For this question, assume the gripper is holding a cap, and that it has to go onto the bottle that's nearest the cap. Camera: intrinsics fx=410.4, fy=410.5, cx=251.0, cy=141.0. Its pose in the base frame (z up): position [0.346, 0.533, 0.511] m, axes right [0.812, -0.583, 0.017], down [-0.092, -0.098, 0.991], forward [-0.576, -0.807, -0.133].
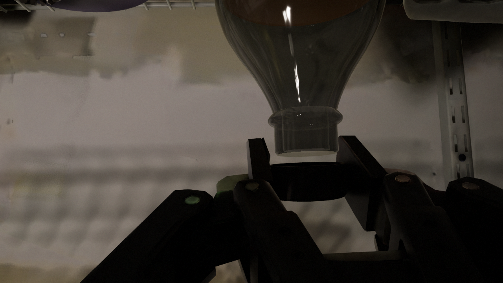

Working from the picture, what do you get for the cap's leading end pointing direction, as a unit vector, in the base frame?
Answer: [0.06, 0.11, -0.99]
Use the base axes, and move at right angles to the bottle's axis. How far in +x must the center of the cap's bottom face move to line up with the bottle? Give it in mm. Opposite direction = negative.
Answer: 0
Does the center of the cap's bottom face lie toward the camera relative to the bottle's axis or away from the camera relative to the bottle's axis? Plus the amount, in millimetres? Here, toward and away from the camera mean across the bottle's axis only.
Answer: Unclear from this view: probably between 6 mm toward and 10 mm away. I'd look again from closer, or from another side.
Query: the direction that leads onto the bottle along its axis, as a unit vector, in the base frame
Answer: [0.00, 0.00, -1.00]
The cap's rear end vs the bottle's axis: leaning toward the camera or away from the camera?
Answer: away
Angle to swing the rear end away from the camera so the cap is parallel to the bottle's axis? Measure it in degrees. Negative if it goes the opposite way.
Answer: -7
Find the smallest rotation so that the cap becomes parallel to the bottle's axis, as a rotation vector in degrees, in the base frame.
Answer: [-7, 3, 0]
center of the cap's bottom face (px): x=306, y=163
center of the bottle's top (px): x=306, y=154
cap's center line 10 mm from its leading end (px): x=307, y=189
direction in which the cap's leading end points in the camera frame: [-0.04, -1.00, 0.01]
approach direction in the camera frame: [-0.02, -0.99, 0.13]
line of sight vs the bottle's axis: 84 deg
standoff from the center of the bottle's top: 4 mm
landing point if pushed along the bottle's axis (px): x=306, y=154
